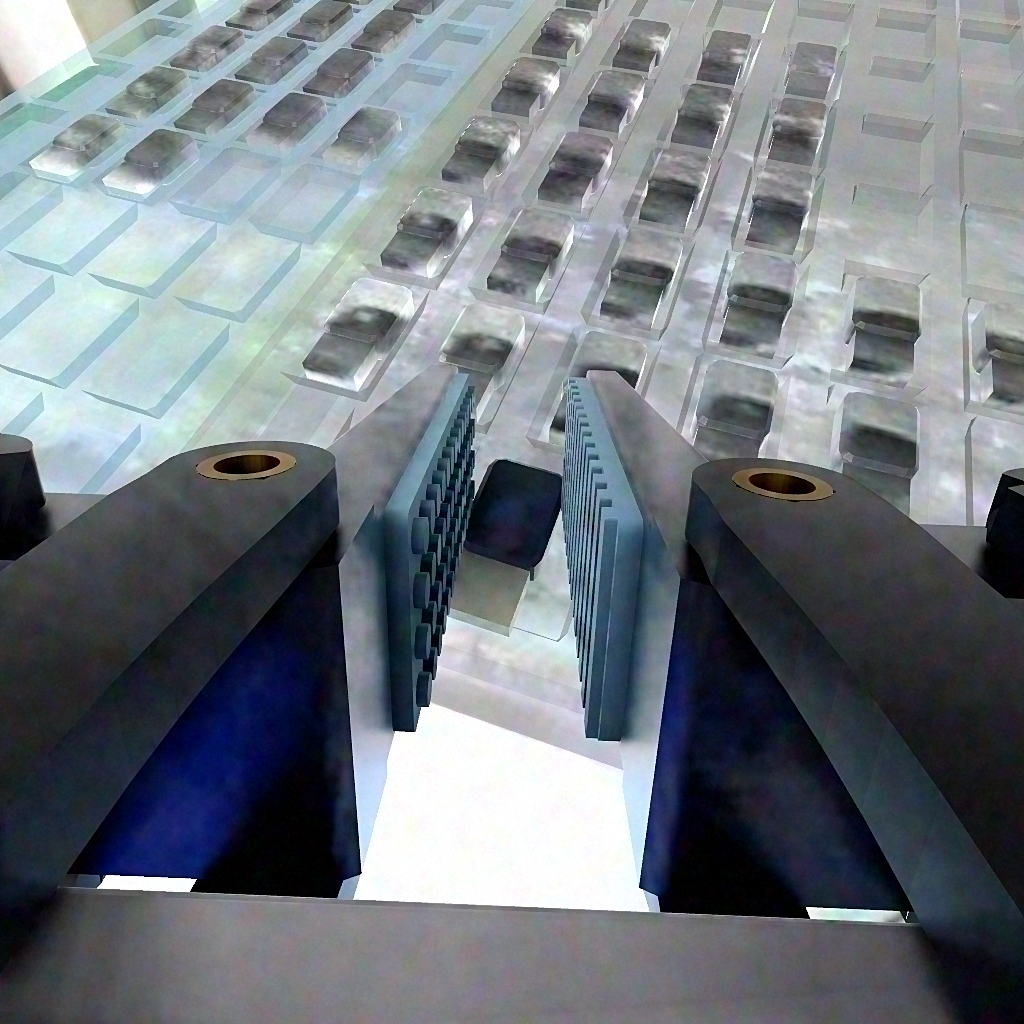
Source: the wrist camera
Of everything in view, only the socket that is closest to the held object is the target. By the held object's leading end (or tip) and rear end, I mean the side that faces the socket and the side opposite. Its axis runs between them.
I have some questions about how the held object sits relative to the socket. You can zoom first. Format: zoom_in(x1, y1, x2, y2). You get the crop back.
zoom_in(250, 350, 700, 800)
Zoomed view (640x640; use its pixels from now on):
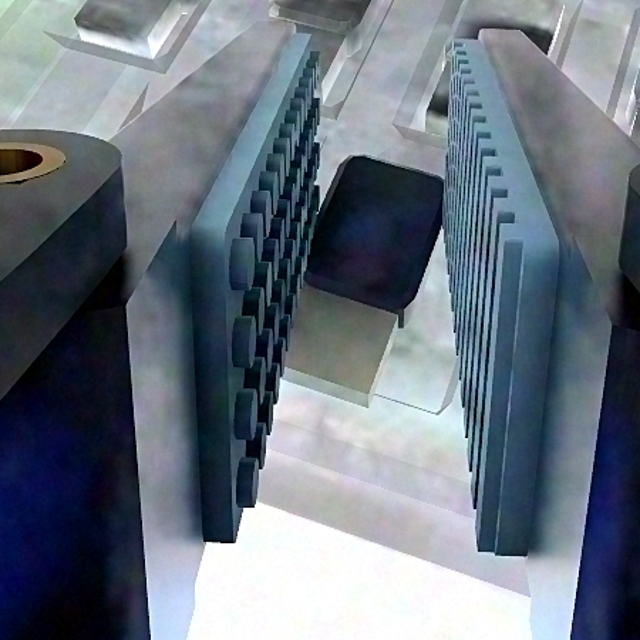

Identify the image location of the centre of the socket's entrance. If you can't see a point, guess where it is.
(411, 268)

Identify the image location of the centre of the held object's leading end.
(362, 288)

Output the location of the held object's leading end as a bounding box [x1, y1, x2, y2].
[275, 181, 448, 411]

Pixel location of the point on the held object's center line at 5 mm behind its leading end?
(361, 268)

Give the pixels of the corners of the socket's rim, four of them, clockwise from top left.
(382, 144), (523, 183), (447, 416), (285, 364)

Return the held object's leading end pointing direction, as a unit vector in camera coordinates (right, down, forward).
[0.00, 0.49, 0.87]

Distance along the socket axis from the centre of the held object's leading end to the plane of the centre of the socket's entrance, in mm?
1.2 mm

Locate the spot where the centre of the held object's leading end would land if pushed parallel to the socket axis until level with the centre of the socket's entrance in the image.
(362, 292)

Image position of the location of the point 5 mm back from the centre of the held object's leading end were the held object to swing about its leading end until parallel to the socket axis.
(361, 266)

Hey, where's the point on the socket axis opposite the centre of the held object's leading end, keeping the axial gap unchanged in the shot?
(412, 263)

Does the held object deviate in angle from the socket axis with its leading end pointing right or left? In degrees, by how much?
0°

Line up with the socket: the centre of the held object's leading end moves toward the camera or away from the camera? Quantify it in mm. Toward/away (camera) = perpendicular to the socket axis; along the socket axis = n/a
away, 3.6 mm

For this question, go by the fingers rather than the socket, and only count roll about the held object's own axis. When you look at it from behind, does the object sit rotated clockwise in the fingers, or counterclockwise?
clockwise

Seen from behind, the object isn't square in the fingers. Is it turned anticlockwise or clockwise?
clockwise

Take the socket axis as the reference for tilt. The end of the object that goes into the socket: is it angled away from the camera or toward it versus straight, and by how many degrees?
Away from the camera, 4°
